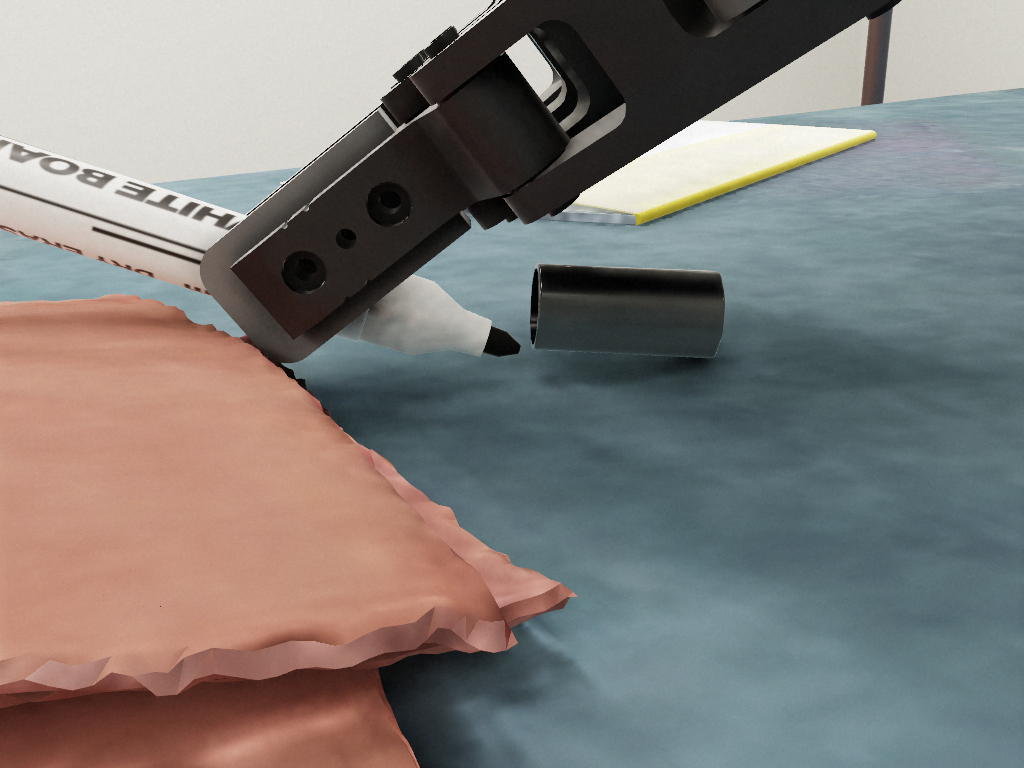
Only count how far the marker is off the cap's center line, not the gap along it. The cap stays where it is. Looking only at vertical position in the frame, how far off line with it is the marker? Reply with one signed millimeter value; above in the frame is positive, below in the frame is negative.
-7 mm
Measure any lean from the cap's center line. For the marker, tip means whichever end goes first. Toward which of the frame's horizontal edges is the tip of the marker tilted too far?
Toward the bottom edge
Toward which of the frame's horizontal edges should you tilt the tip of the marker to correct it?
Toward the top edge
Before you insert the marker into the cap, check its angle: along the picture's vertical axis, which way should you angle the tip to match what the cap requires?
Up
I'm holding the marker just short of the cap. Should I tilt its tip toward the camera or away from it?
Toward the camera.
